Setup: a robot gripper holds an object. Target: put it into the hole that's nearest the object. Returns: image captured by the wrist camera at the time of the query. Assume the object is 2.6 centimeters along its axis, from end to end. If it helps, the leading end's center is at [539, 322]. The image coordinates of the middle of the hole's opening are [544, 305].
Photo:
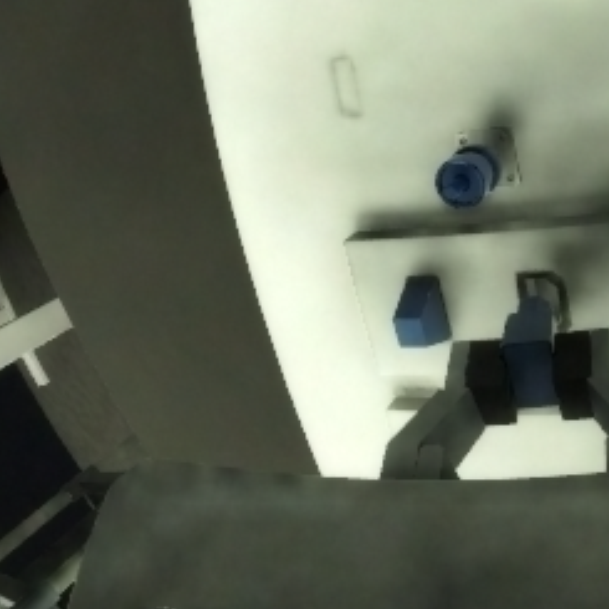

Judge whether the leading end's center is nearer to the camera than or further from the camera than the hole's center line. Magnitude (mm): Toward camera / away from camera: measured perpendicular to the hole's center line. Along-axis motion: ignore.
0 mm
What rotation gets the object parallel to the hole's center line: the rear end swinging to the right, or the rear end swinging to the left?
left
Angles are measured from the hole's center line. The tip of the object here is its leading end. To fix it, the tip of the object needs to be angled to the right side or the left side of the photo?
It needs to be angled to the right side.
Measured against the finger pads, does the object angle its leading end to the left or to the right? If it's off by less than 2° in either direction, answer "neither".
neither
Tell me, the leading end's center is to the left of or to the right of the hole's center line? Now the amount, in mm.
0 mm
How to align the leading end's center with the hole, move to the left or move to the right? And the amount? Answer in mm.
0 mm
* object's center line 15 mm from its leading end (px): [535, 353]
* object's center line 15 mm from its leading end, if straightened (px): [527, 349]
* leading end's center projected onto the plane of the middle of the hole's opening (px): [546, 305]
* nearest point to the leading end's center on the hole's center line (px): [537, 322]
